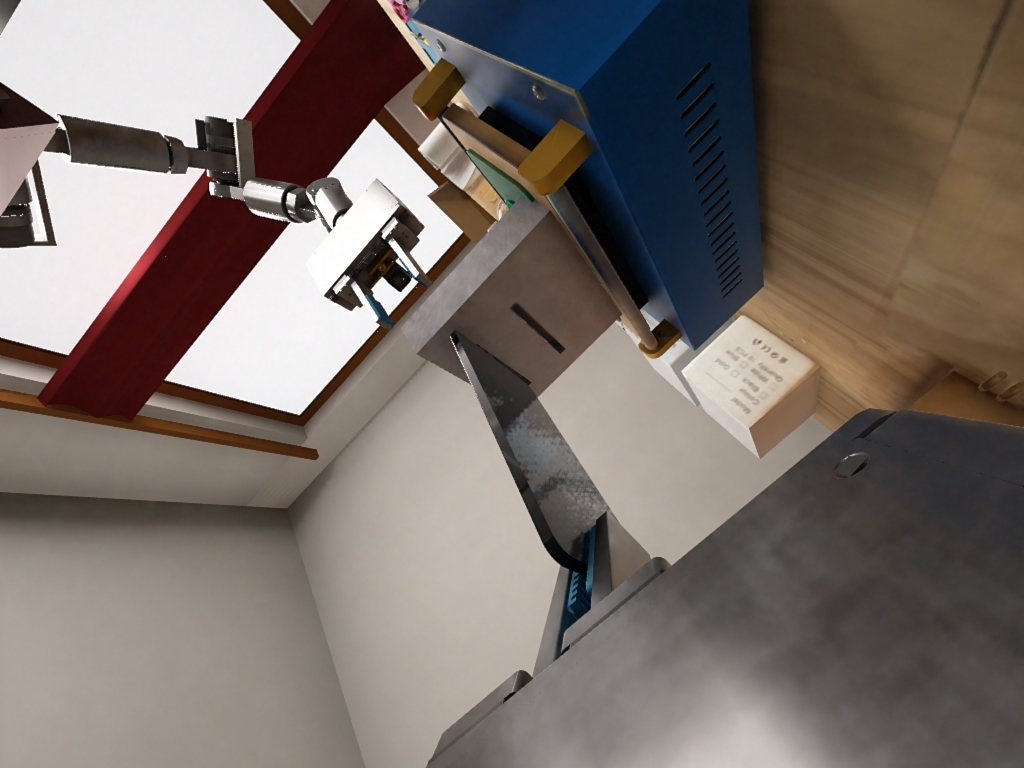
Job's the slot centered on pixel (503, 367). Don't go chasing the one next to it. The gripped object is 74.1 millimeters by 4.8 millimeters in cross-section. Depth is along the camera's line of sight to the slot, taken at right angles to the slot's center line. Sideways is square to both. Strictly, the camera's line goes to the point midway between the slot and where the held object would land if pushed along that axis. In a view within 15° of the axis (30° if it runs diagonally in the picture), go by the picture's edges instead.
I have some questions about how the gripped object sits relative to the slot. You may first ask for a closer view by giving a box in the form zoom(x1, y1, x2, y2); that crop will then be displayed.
zoom(290, 180, 710, 600)
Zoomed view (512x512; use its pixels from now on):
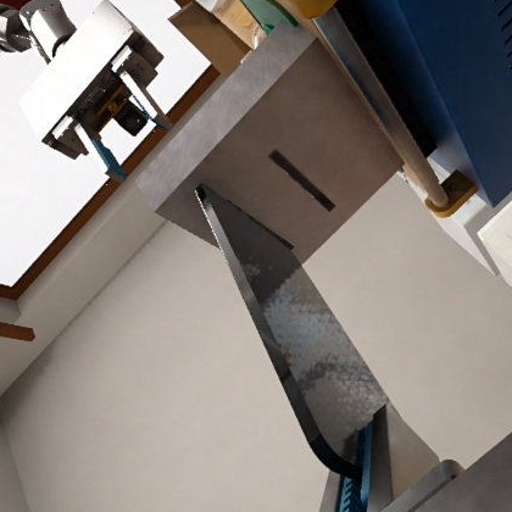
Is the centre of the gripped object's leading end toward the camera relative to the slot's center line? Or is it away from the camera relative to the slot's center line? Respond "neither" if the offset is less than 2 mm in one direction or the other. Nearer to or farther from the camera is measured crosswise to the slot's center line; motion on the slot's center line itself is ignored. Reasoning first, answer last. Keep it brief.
Leading end at [246, 221], slot at [260, 228]
Gap along the axis ≈ 12.8 mm
Pushed straight in, it lands at [235, 207]
Its miss has a component of 32.3 px toward the camera
Scale that way ≈ 1.16 px/mm
Offset = 32.3 / 1.16 = 27.8 mm
Answer: toward
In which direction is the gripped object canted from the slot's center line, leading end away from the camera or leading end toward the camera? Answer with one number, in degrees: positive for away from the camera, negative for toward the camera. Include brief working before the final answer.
If it were straight, the gripped object would be seen about 49° from end-on
It's seen about 33° from end-on
Its tail end leans 49 - 33 = 16° toward the camera, so its leading end points away from the camera
Answer: 16
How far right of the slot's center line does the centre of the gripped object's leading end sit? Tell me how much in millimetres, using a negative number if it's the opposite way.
-3.8
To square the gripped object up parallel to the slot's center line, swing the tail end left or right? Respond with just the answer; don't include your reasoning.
right
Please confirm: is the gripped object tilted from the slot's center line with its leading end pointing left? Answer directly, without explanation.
no
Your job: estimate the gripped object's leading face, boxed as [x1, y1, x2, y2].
[195, 181, 290, 256]
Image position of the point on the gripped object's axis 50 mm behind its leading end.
[275, 273]
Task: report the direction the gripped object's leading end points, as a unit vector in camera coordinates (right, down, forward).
[-0.31, -0.51, 0.80]
